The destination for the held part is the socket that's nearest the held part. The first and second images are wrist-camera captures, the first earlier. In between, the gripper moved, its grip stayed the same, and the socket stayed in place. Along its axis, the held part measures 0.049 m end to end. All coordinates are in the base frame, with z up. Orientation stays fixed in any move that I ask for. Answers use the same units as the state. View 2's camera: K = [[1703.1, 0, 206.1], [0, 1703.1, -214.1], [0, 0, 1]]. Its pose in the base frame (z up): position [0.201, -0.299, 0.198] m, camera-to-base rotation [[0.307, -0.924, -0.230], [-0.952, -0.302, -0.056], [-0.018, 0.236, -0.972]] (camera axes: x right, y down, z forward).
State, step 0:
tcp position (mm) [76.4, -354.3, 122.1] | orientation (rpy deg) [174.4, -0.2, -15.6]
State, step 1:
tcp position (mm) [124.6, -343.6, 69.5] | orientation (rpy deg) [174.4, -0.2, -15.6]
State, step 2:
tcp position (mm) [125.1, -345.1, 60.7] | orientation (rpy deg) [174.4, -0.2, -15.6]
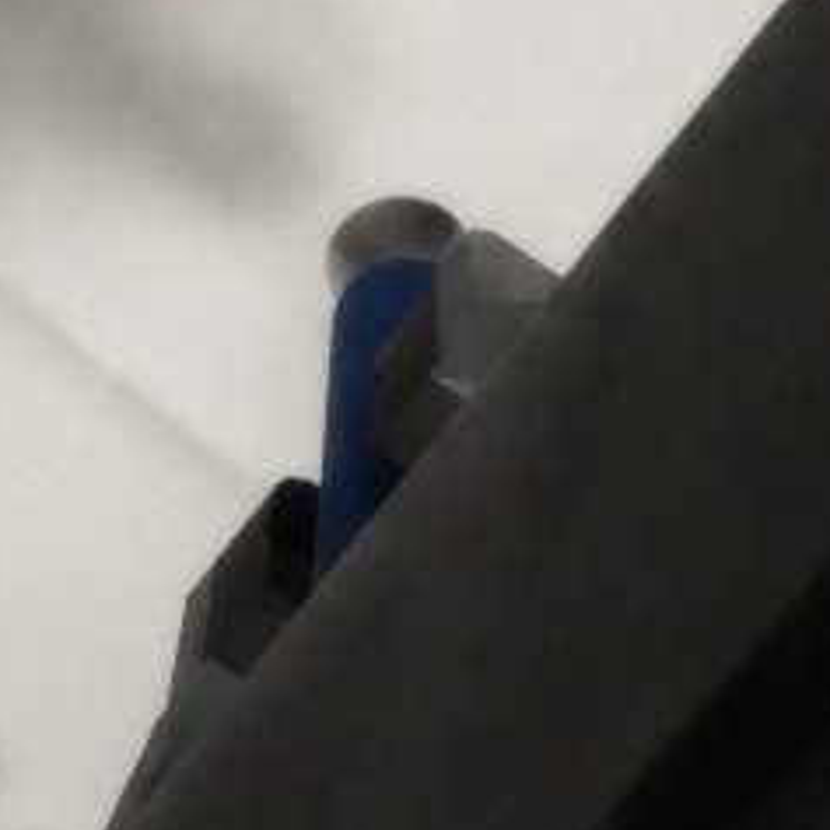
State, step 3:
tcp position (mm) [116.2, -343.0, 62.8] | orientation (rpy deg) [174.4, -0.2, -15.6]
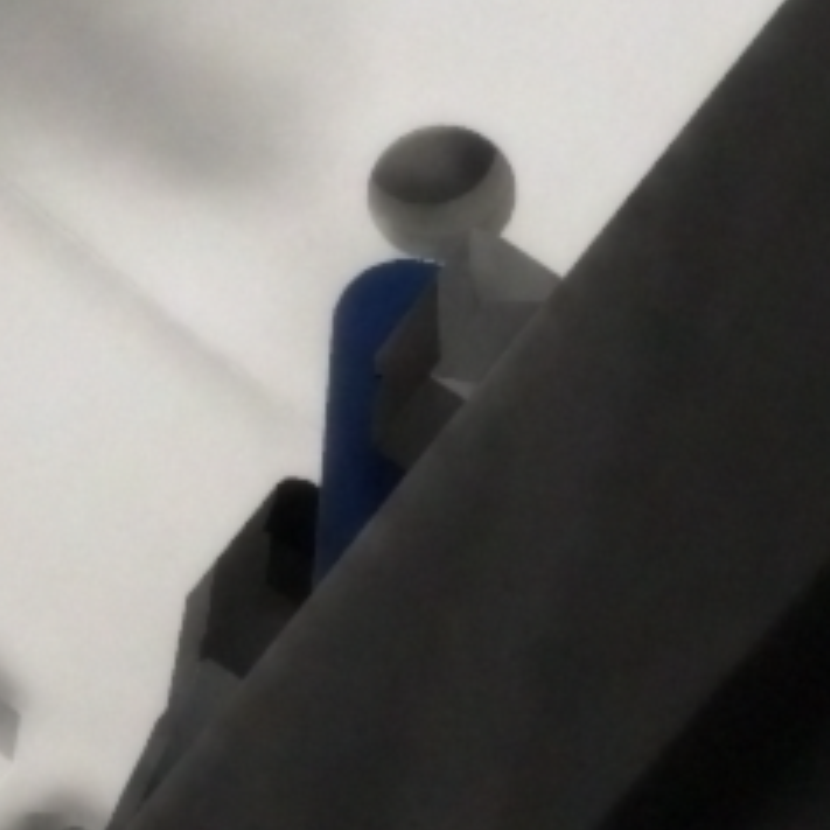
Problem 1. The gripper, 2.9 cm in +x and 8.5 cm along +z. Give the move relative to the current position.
[29.0, 0.0, 85.0]
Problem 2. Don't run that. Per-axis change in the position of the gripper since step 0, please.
[39.8, 11.3, -59.3]
